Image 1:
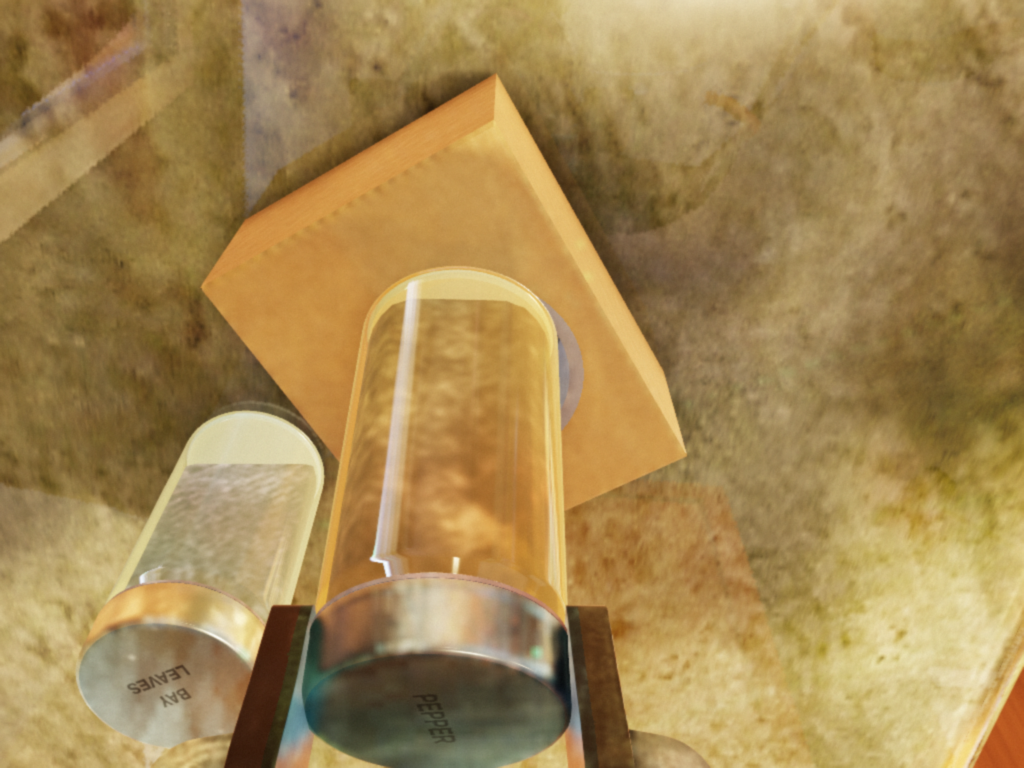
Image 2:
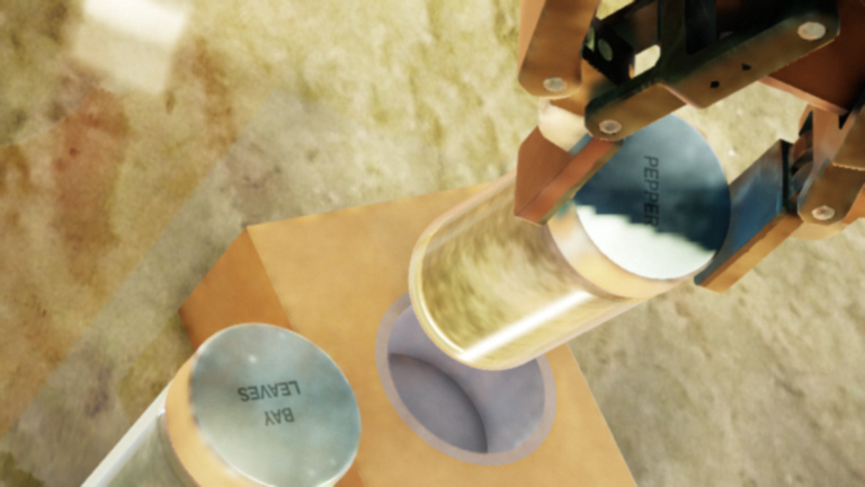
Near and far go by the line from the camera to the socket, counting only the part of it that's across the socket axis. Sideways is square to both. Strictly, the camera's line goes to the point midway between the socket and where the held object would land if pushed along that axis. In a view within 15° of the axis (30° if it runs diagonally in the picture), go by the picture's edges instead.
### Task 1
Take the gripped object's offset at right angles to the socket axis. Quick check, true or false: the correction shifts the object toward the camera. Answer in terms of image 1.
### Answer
False

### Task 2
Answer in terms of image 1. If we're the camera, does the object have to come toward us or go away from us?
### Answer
away from us

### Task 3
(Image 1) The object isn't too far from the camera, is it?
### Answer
No, it isn't.

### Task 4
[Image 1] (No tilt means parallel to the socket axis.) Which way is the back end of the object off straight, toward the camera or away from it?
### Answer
Away from the camera, by 15°.

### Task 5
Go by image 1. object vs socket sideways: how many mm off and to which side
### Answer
4.4 mm, left
